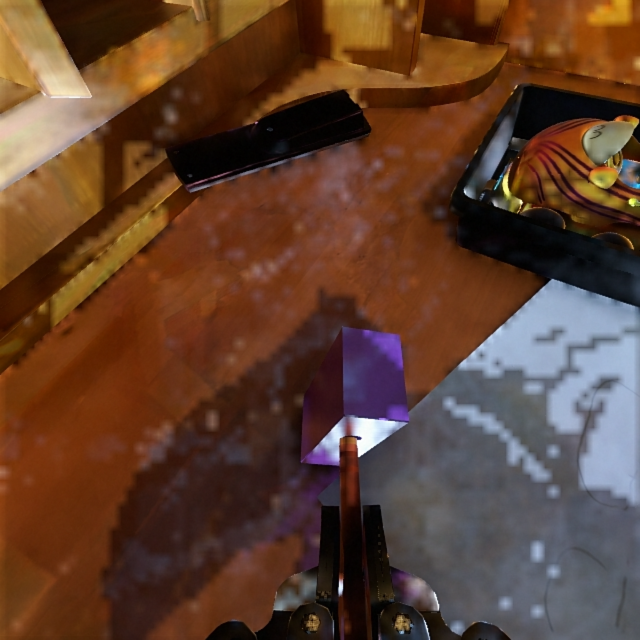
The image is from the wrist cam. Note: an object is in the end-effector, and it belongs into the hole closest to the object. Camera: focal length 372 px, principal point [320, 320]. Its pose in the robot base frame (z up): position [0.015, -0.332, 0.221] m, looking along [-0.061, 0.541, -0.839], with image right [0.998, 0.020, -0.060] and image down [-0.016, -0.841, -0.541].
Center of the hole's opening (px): [351, 438]
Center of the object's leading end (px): [348, 438]
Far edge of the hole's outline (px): [351, 441]
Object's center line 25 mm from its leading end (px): [350, 502]
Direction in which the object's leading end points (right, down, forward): [0.00, -0.85, 0.53]
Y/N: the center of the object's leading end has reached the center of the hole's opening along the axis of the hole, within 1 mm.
Yes
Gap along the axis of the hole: 0 mm
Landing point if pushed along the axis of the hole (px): [348, 438]
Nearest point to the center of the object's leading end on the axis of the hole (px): [351, 439]
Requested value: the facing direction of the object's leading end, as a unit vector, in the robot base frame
[-0.02, 1.00, 0.02]
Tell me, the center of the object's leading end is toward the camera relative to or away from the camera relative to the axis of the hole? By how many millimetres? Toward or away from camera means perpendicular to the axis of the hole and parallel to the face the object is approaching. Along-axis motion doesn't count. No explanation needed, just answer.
1 mm toward
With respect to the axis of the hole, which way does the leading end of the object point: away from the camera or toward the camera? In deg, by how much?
1° toward
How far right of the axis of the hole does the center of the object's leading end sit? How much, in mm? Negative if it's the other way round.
-2
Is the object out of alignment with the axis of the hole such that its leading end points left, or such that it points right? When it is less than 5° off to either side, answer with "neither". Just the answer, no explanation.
neither
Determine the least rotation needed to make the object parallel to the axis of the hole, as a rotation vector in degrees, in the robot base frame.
[-1, 0, -1]
